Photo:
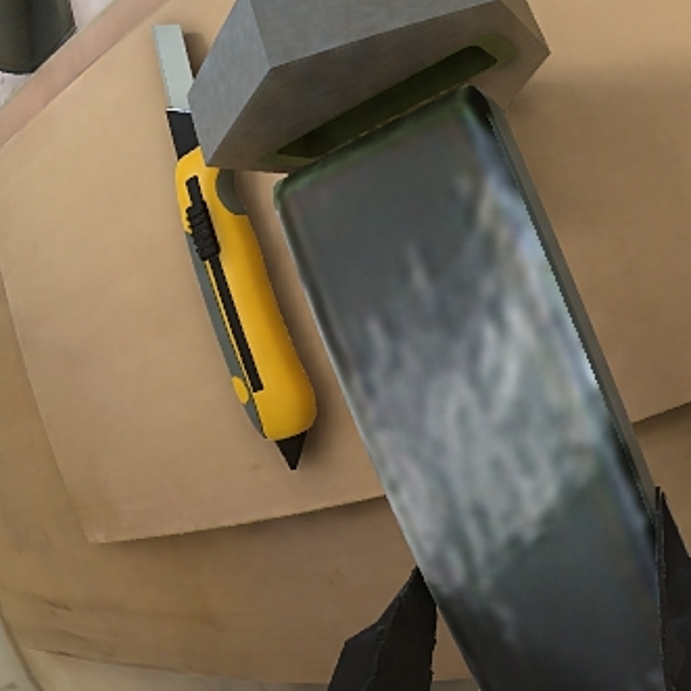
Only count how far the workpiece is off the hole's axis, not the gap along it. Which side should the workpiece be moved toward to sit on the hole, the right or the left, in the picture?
right

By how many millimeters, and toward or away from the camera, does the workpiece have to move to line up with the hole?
4.1 mm away from the camera.
